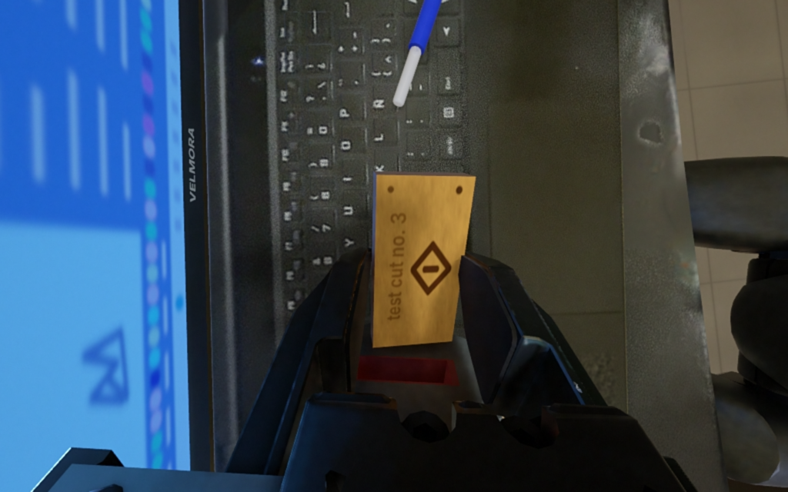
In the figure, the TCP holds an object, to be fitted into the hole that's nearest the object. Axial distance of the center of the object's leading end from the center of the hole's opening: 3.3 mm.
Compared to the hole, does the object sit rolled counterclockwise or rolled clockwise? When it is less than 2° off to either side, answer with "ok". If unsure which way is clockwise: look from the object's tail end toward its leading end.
Counterclockwise
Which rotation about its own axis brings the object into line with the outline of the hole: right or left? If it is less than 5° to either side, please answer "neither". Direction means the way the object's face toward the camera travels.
Left
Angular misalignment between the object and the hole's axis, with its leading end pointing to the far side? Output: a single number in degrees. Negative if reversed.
1.2
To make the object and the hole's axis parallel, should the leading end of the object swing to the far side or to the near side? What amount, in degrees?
Near side, 1.2°
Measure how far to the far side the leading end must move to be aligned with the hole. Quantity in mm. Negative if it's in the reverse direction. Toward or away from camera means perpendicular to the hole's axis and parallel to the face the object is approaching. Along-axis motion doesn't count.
-14.8
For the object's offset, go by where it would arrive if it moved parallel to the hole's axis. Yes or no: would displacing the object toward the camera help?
Yes
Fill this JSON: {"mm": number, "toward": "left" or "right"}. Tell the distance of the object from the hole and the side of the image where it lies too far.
{"mm": 2.1, "toward": "right"}
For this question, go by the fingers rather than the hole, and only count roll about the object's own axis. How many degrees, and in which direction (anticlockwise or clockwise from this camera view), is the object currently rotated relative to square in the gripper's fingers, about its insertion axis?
11.4°, anticlockwise
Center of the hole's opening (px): [402, 369]
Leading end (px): [410, 337]
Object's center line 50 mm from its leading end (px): [420, 225]
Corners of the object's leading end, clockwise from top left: [370, 333], [444, 327], [451, 341], [372, 348]
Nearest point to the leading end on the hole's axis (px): [403, 362]
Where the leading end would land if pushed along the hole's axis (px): [410, 343]
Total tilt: 1.3°
